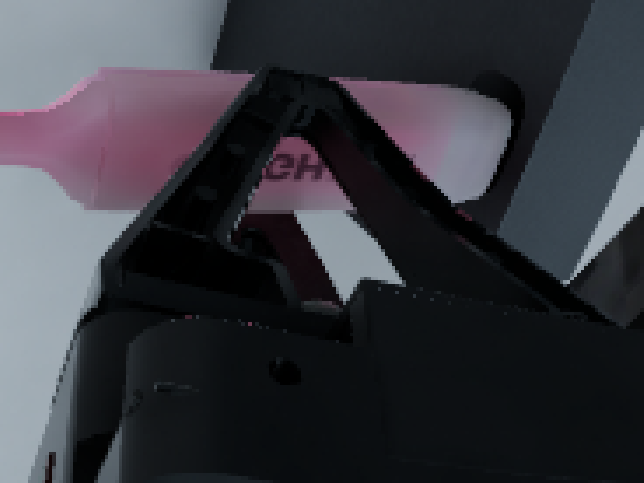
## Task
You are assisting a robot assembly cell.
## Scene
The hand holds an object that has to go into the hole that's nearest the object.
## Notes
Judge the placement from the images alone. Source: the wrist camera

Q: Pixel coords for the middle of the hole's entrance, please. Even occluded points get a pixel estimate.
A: x=483, y=133
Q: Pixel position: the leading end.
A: x=486, y=148
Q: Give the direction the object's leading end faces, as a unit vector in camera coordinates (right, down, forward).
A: [0.84, 0.07, 0.53]
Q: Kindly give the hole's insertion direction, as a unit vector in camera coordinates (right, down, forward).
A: [0.75, -0.04, 0.66]
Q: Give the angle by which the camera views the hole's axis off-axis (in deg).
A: 40°
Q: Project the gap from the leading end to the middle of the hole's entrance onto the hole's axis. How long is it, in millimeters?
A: 2.4 mm
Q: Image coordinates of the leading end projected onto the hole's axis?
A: x=476, y=135
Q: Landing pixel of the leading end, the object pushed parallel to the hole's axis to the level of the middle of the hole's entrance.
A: x=494, y=147
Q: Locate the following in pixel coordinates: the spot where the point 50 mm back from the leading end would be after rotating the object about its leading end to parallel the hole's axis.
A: x=289, y=183
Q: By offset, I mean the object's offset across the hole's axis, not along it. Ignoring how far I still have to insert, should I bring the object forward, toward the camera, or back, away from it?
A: I should bring it back.
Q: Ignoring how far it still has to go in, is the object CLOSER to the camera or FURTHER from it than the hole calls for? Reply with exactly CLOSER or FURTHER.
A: CLOSER
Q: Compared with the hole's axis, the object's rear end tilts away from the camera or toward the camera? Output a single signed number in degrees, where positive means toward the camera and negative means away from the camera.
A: -8
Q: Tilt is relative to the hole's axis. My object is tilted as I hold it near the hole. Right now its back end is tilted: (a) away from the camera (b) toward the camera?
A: a
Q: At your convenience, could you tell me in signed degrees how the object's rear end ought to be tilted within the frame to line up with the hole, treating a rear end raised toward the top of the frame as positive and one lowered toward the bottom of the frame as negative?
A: -8°
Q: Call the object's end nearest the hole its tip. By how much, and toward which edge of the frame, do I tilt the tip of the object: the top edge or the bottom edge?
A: 8° toward the top edge
